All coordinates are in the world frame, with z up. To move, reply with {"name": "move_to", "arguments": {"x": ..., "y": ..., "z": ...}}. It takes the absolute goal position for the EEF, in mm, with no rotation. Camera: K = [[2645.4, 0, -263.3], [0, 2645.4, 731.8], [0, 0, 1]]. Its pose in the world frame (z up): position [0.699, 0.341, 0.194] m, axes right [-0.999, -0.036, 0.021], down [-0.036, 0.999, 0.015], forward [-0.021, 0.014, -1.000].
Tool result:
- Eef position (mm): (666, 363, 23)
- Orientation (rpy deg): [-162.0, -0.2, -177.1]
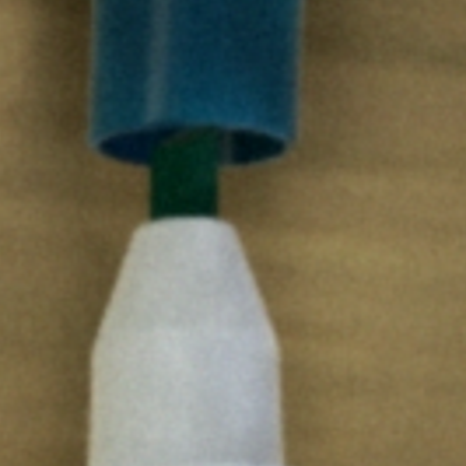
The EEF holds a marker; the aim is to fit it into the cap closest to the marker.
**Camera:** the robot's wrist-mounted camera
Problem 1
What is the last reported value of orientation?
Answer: [-162.0, -0.2, -177.1]
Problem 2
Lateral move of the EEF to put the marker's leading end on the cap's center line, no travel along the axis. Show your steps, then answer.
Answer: Now at (666, 363, 23)
Move by (-2, 0, -10)
x: 666 - 2 = 664
y: 363 + 0 = 363
z: 23 - 10 = 13
Answer: {"name": "move_to", "arguments": {"x": 664, "y": 363, "z": 13}}
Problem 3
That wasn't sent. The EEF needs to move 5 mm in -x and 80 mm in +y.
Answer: {"name": "move_to", "arguments": {"x": 661, "y": 443, "z": 23}}
